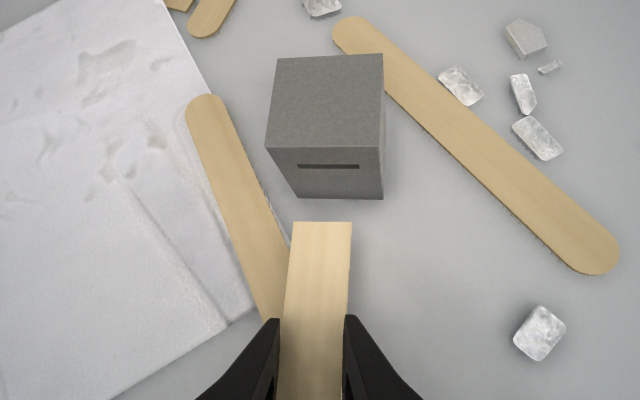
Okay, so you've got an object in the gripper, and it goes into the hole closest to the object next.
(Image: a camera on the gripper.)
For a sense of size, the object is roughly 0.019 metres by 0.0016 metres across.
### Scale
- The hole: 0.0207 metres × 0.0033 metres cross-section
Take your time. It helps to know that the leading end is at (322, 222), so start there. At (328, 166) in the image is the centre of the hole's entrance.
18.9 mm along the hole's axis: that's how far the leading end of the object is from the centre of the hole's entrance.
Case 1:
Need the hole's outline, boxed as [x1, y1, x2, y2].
[296, 164, 359, 168]
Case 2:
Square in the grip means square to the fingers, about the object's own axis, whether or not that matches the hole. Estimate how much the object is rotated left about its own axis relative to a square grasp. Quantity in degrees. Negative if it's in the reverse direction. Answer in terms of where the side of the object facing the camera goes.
15.2
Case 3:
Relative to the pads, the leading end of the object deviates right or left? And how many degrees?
2.7° right
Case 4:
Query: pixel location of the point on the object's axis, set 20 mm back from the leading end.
(317, 285)
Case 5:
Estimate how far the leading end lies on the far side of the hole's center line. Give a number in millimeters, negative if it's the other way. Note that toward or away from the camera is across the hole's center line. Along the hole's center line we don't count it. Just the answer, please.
1.7
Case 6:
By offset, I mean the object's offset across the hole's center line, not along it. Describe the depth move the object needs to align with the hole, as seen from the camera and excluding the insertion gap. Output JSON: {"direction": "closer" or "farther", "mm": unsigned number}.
{"direction": "closer", "mm": 1.7}
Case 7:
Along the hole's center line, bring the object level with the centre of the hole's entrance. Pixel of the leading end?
(327, 168)
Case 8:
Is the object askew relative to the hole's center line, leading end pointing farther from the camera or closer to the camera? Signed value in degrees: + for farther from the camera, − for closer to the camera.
0.0
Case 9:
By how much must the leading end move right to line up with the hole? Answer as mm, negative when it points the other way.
0.2
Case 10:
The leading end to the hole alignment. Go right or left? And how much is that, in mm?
0.2 mm right
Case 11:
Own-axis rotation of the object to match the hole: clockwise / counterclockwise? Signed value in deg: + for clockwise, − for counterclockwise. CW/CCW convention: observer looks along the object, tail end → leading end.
3.8
